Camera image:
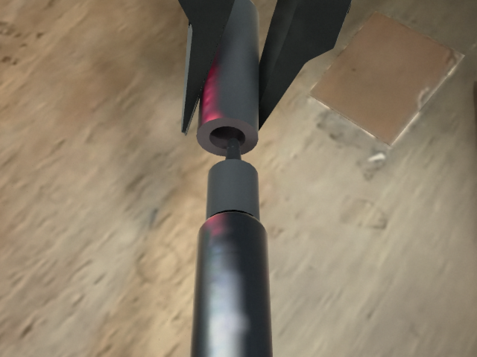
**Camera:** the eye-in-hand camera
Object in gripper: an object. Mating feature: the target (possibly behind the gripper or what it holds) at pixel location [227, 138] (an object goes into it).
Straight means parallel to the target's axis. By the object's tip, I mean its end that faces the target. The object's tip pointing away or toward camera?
away
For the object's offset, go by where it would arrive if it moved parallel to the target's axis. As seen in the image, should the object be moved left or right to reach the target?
Left
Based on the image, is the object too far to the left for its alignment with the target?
No
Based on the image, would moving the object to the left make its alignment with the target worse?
No
